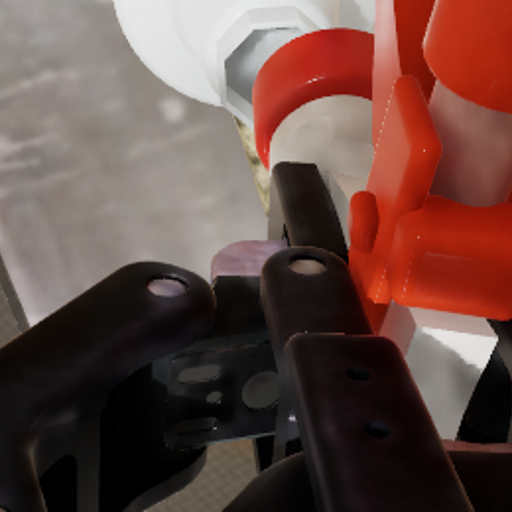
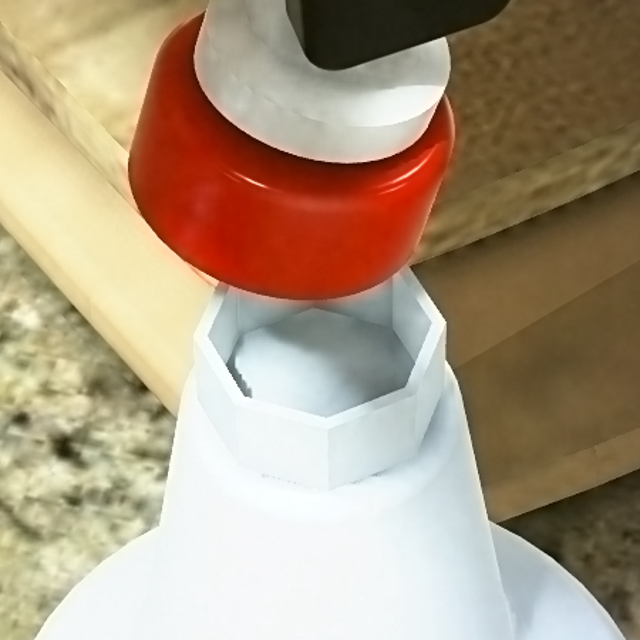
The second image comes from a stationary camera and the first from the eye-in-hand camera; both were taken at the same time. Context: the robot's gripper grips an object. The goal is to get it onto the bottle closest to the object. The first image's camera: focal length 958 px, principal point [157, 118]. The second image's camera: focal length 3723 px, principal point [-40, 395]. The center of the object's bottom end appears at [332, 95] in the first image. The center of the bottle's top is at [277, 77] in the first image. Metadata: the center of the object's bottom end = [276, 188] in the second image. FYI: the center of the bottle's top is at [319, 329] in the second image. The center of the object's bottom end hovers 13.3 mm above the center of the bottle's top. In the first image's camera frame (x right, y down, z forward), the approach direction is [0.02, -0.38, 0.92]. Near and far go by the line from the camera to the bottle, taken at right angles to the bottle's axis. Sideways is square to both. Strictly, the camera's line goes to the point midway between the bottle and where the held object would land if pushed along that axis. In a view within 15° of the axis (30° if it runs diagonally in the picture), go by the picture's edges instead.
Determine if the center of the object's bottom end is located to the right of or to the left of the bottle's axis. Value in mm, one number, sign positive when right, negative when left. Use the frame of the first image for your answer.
+10
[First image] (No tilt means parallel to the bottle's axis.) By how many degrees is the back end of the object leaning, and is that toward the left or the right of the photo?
6°, toward the left.
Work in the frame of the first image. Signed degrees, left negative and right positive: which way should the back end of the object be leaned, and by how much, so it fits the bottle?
+6°
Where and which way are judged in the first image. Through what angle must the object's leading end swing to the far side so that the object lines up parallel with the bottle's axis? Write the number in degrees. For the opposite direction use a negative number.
+14
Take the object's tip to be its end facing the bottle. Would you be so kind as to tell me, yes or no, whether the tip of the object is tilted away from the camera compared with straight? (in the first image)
No
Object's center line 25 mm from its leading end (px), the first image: [346, 175]
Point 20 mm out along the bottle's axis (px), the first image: [286, 111]
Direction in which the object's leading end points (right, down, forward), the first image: [0.04, -0.61, 0.79]
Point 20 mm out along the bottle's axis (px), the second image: [317, 210]
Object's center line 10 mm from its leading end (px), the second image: [297, 123]
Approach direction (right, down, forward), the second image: [0.09, 0.61, 0.79]
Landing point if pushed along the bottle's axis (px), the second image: [278, 267]
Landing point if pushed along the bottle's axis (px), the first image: [323, 73]
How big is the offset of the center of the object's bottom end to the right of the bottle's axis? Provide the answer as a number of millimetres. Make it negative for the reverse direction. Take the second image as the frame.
-4
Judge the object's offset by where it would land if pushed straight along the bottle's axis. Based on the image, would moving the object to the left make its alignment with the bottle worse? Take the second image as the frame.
Yes
